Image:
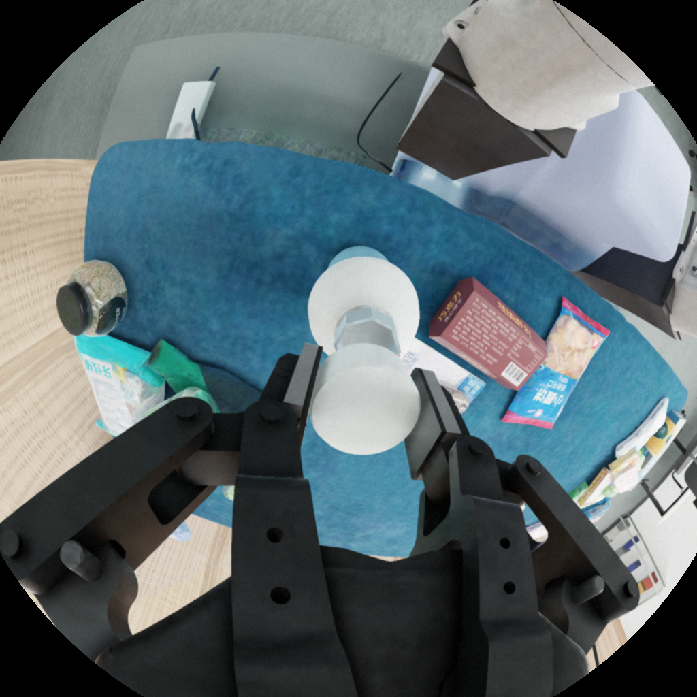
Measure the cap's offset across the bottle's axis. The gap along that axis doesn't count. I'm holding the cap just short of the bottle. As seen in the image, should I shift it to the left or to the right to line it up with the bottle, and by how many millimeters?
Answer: To the right, 3.2 mm
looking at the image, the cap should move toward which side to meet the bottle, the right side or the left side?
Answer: the right side
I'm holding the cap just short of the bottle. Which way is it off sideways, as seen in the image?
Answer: Left.
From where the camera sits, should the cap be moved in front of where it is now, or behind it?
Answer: in front
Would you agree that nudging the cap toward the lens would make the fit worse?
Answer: No
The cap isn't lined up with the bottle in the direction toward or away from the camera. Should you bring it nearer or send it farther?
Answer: Nearer
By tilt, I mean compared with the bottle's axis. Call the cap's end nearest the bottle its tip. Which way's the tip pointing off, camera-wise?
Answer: Away from the camera.
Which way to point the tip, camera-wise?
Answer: Toward the camera.
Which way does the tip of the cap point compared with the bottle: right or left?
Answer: Left
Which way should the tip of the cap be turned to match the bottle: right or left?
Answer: Right
